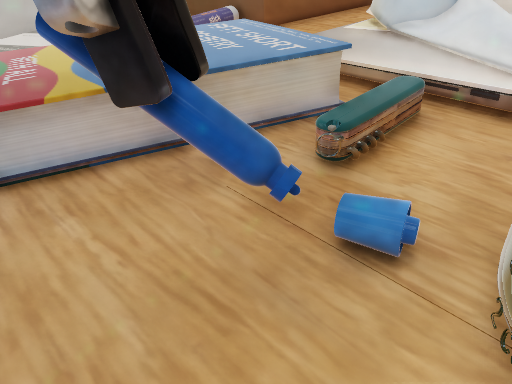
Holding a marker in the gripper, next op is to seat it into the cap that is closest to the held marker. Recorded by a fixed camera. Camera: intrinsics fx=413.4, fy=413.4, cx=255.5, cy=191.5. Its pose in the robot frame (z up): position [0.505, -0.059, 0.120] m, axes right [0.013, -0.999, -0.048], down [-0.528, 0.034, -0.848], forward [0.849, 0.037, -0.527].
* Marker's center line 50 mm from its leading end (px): [182, 107]

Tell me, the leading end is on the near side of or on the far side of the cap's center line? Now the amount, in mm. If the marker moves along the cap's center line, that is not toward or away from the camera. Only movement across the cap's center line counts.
Near side, 5.7 mm

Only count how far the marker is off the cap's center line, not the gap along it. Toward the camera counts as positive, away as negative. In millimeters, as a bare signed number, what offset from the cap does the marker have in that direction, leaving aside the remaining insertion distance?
5.7

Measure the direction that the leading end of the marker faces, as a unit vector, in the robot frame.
[-0.32, -0.78, -0.53]
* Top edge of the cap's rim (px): [345, 194]

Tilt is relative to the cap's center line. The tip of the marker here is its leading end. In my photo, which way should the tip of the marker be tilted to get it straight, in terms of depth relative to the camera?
Toward the camera

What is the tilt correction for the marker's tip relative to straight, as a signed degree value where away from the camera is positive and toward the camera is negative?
-22°

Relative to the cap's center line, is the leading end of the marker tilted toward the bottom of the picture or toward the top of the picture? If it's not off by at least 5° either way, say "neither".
Down

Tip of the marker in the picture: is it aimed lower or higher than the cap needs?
lower
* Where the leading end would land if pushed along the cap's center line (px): [339, 202]
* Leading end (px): [299, 193]

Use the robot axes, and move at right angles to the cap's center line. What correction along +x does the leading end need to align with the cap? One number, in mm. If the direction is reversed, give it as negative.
2.2

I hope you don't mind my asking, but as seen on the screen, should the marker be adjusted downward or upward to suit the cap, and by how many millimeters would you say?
Downward, 4.0 mm

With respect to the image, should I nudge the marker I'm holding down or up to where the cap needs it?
down
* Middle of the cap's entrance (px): [340, 214]

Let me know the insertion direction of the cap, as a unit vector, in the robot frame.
[-0.44, -0.90, 0.00]
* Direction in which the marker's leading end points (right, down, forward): [0.80, 0.59, -0.02]
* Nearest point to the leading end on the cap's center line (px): [301, 205]

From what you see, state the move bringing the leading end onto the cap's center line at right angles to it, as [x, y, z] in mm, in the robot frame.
[2.2, -1.1, -6.6]
